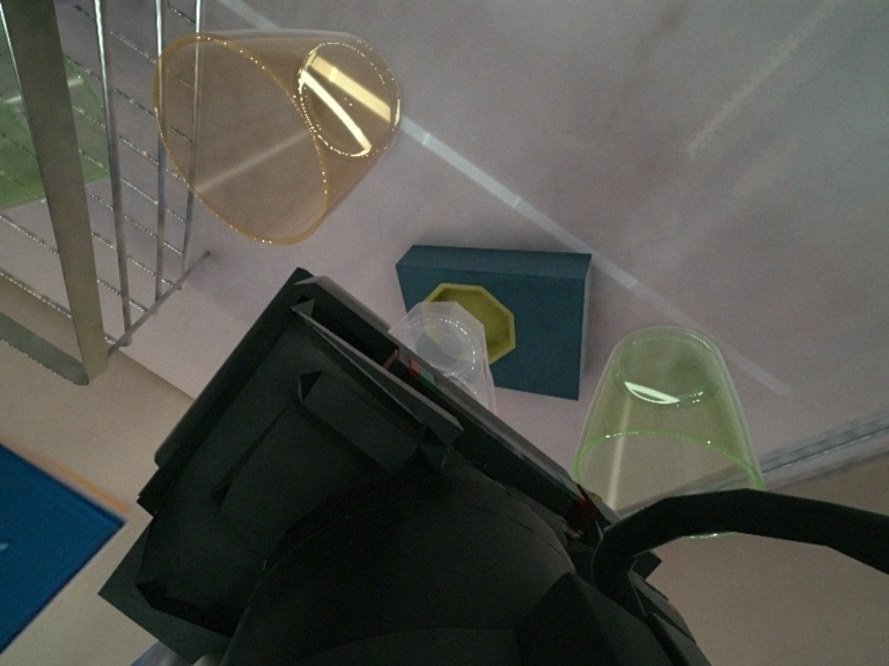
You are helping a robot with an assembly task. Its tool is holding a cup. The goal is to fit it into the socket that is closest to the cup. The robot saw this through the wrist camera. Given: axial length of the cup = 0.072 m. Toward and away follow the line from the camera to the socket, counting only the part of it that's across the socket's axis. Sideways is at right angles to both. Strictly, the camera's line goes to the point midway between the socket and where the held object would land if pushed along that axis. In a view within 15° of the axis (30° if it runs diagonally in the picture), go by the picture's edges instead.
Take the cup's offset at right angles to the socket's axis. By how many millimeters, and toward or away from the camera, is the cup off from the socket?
6 mm toward the camera.

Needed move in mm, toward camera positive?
-6 mm

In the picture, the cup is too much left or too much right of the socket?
Too much left

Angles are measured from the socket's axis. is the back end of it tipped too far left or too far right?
right

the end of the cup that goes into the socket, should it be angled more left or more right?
right

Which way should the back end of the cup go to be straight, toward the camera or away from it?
Away from the camera, by 19°.

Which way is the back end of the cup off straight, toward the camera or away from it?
Toward the camera, by 19°.
